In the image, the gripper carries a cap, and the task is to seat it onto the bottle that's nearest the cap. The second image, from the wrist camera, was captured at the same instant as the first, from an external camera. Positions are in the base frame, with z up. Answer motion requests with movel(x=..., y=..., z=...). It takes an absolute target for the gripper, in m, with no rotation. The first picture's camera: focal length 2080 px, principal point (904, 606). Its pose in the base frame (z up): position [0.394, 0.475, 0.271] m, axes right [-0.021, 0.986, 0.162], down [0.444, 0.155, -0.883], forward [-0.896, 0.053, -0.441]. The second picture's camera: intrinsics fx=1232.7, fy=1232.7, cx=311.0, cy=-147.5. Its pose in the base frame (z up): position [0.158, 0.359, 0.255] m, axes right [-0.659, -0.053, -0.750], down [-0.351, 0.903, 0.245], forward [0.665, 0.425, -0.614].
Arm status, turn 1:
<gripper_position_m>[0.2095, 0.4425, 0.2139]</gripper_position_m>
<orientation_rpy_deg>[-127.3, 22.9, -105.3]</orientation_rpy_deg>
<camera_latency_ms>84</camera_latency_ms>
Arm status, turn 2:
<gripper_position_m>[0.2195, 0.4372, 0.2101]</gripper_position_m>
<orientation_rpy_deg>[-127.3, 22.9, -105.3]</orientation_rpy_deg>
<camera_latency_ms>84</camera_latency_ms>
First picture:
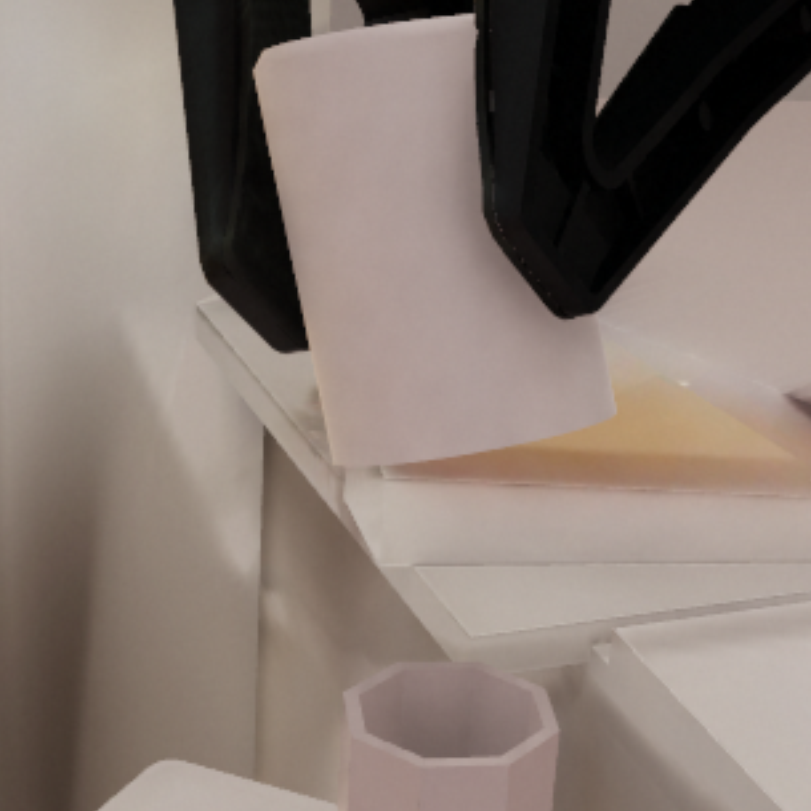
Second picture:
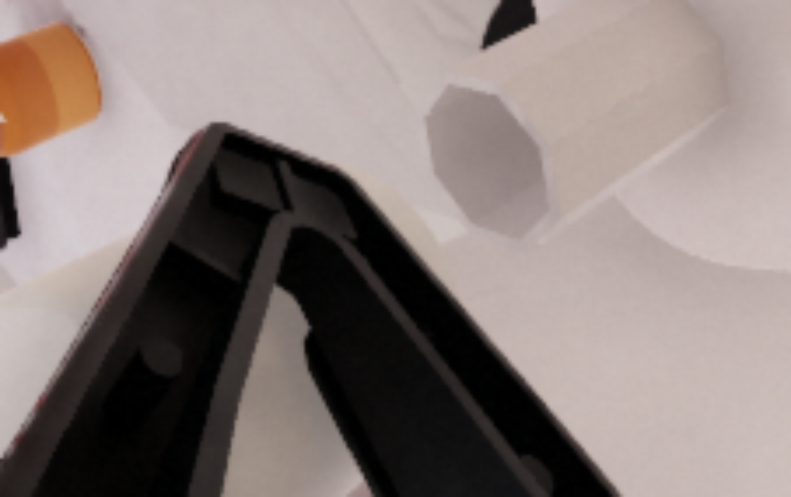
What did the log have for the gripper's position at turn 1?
[0.2095, 0.4425, 0.2139]

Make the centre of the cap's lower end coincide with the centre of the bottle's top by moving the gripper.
movel(x=0.2244, y=0.4378, z=0.1836)

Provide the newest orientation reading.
[-127.3, 22.9, -105.3]
